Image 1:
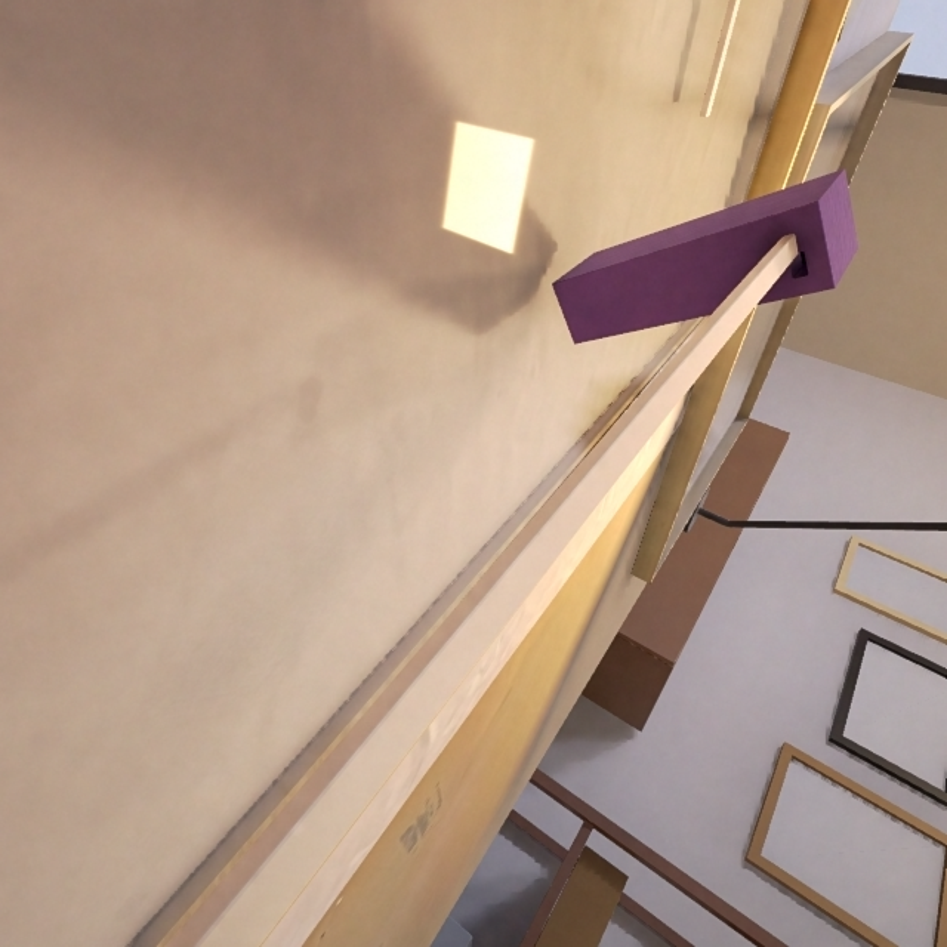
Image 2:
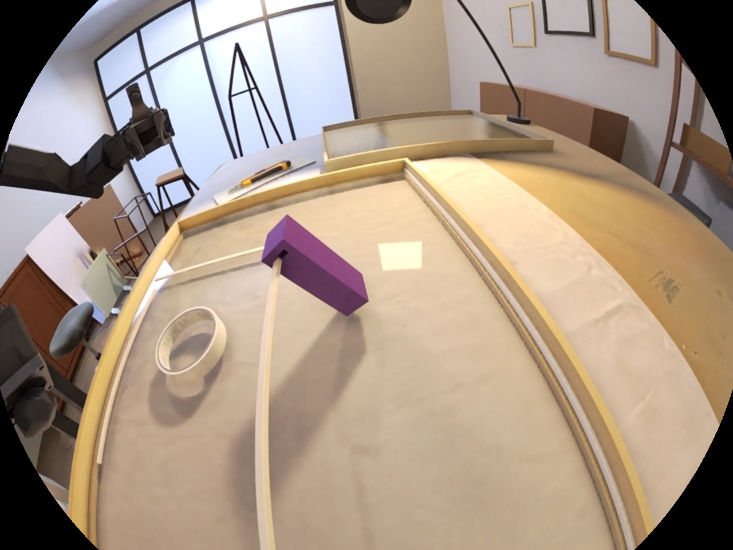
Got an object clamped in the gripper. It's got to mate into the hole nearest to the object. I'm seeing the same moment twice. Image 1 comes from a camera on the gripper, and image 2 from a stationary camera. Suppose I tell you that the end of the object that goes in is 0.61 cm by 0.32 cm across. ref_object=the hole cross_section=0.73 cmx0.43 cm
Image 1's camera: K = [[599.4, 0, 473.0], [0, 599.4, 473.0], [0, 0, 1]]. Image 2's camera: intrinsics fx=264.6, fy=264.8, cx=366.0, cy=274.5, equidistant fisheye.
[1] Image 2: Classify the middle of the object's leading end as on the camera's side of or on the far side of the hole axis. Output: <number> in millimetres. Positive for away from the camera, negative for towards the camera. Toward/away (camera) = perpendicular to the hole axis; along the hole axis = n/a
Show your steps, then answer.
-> Image 2: leading end at [277, 261], hole at [283, 254]
Image 1: leading end at [790, 245], hole at [798, 265]
Let g be the gap along the axis, d the offset away from image 2's camera, and s the offset to the right in image 2
s ≈ -3.0 mm
In image 2 it looks 5.4 mm out along the axis: 0.6 g + 0.8 d + 0.01 s = 5.4
In image 1 it looks -5.0 mm across the axis (right is positive): -0.98 d - 0.21 s = -5.0
Solving: g = 1.4 mm, d = 5.7 mm
Answer: 5.7

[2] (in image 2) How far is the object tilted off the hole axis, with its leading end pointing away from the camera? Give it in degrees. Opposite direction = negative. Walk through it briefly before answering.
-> If it were straight, the object would be seen about 38° from end-on
It's seen about 39° from end-on
Its tail end leans 39 - 38 = 1° away from the camera, so its leading end points towards the camera
Answer: -1

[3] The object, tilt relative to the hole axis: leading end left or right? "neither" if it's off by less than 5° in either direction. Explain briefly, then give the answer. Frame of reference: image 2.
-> Leading end at [277, 261]
50 mm back along its center line: [270, 318]
If it were straight, that would be at [271, 318]
The difference has a component of 1.0 px left
At about 1.8 px/mm, that's 1.0 / 1.8 = 0.6 mm
Its tail end leans asin(0.6 / 50) = 1° that way, so its leading end points right
Answer: neither
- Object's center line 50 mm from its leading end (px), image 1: [735, 313]
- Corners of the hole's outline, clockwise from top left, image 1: [787, 255], [804, 250], [809, 275], [792, 279]
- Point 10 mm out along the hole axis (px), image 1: [789, 277]
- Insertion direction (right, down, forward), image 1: [0.58, -0.56, 0.60]
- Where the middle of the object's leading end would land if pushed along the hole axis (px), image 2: [277, 260]
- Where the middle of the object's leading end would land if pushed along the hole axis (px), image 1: [791, 243]

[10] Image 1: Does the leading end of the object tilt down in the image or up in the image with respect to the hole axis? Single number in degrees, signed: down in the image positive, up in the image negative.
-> 1

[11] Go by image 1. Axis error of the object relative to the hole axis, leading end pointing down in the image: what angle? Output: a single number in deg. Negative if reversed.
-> 1
